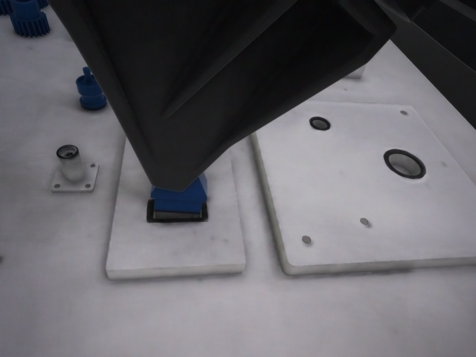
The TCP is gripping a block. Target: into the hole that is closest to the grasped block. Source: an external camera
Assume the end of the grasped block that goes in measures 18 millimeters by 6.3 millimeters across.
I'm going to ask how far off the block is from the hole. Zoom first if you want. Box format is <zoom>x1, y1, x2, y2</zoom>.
<zoom>140, 150, 240, 250</zoom>
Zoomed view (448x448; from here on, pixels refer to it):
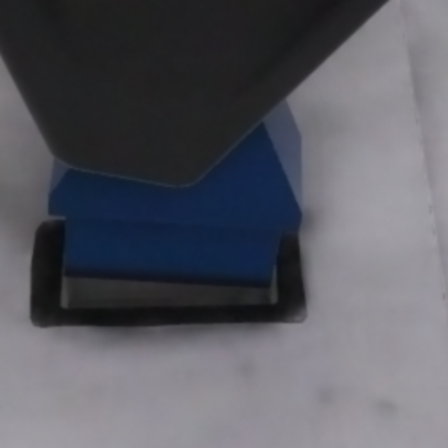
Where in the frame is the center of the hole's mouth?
x=170, y=274
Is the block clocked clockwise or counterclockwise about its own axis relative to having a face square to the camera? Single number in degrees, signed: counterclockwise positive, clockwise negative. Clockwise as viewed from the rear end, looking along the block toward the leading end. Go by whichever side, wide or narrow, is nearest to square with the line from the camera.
+2
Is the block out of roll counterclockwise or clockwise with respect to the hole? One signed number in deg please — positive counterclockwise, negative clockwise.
-3
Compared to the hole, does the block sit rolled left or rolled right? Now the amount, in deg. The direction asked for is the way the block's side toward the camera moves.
left, 3 degrees
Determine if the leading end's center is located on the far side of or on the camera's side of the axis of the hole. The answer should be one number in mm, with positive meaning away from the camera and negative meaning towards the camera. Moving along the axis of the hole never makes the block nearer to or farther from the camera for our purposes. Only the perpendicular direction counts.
+0.5
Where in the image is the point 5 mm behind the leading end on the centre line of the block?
x=174, y=219
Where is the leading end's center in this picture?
x=170, y=254
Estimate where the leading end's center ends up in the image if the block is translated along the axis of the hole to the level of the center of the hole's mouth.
x=170, y=269
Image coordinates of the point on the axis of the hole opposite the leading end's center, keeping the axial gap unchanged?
x=170, y=259
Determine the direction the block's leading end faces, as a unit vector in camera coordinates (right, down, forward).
[-0.20, 0.67, 0.71]
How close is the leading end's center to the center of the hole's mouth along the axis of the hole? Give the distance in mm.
2.2 mm
